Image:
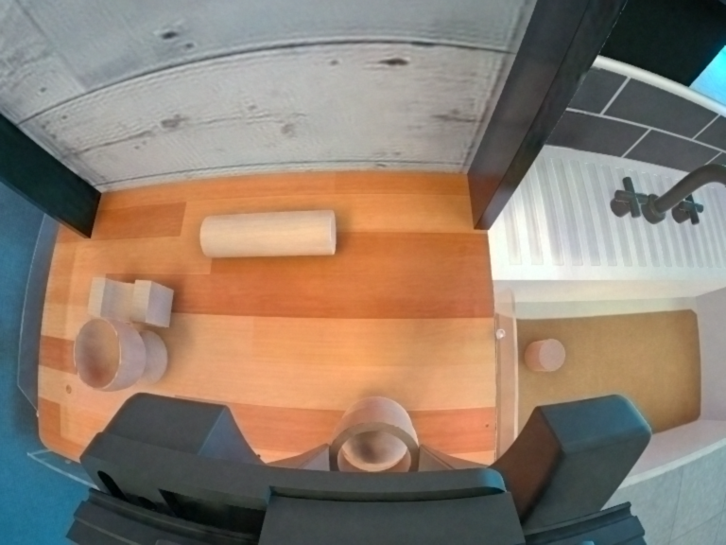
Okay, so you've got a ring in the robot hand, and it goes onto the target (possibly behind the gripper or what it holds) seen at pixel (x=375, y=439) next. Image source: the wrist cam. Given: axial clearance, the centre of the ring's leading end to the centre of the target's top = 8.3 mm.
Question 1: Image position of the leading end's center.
(374, 444)
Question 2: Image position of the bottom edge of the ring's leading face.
(374, 478)
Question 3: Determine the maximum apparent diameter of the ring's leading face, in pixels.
86
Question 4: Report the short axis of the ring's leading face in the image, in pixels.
71
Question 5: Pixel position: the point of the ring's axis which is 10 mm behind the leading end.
(374, 455)
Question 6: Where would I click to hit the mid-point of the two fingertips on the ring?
(371, 451)
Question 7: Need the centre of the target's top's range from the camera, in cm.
18.2 cm
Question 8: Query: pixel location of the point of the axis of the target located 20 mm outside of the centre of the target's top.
(375, 449)
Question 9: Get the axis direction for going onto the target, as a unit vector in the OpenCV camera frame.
[0.03, 0.25, 0.97]
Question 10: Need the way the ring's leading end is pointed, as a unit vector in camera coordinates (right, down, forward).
[0.03, -0.05, 1.00]
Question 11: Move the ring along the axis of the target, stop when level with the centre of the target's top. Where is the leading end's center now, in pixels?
(374, 440)
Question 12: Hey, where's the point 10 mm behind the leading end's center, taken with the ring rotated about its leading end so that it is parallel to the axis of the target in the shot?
(374, 449)
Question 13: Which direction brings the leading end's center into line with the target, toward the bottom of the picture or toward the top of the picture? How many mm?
0.7 mm up
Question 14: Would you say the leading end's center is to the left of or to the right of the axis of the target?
Left
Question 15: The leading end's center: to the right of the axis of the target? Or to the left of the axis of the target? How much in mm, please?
0.8 mm left
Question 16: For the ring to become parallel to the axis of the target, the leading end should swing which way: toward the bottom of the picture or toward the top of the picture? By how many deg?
17° down
